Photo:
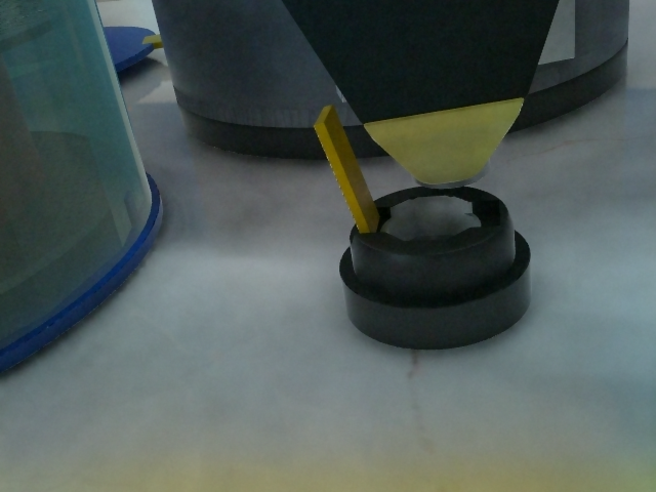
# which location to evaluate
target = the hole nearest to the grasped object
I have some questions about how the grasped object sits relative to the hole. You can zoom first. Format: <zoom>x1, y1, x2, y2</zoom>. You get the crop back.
<zoom>280, 80, 530, 330</zoom>
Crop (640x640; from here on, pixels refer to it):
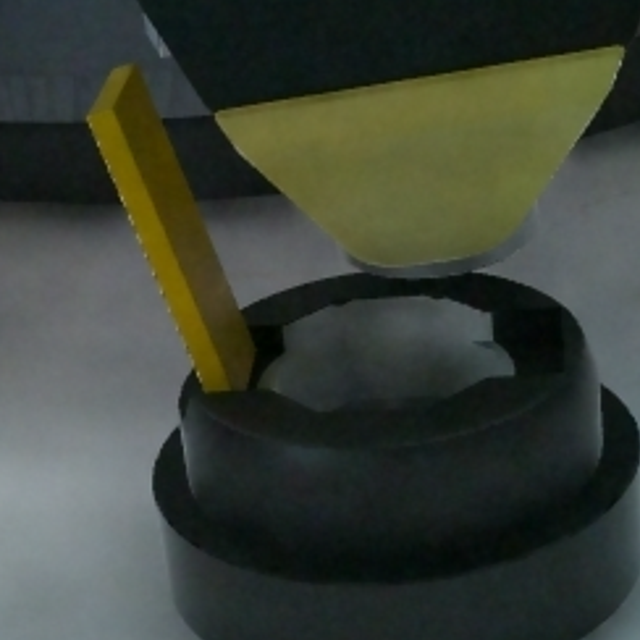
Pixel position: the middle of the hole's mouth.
x=399, y=347
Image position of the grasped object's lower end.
x=437, y=235
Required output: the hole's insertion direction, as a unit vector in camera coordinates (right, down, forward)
[0.15, 0.87, 0.47]
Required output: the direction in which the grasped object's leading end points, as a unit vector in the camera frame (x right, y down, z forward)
[0.18, 0.86, 0.47]
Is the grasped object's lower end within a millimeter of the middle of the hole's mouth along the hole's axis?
No
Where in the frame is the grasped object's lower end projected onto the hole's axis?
x=395, y=301
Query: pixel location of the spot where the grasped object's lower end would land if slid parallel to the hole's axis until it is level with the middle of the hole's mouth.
x=440, y=280
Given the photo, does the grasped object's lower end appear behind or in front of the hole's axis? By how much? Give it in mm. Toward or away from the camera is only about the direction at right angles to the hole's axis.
Behind, 16 mm
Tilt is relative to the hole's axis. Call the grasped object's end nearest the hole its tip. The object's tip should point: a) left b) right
a
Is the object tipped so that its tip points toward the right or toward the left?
Its tip points toward the right.
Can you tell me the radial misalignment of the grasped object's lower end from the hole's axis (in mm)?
17 mm
